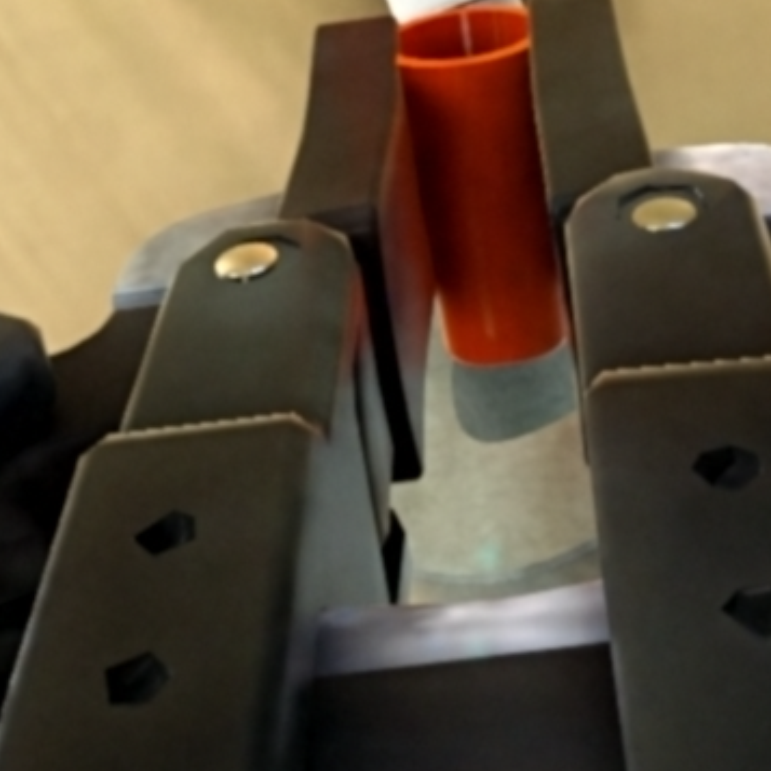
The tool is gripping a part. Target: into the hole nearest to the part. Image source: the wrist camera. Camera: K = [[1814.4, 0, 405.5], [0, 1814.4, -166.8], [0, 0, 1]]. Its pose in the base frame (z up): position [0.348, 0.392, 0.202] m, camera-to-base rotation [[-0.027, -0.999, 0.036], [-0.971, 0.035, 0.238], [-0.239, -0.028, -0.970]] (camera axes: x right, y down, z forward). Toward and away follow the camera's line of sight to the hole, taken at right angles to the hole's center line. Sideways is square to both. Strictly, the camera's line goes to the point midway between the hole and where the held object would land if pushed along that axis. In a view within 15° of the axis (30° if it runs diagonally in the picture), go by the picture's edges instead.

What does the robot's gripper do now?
Swing the part's tail end 25° left and 11° toward the camera, pivoting on its leading end. Shift the part 2 mm away from the camera. Then guide it straight in.
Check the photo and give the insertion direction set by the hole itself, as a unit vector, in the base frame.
[-0.75, -0.33, -0.57]
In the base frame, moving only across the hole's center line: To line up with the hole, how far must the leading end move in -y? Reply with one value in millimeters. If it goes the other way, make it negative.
-1
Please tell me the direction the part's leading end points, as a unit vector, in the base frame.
[-0.97, -0.06, -0.25]
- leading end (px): (507, 336)
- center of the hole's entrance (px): (529, 362)
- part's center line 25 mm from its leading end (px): (466, 61)
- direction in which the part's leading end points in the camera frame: [0.15, 0.97, 0.20]
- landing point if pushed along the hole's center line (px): (534, 375)
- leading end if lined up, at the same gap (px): (501, 324)
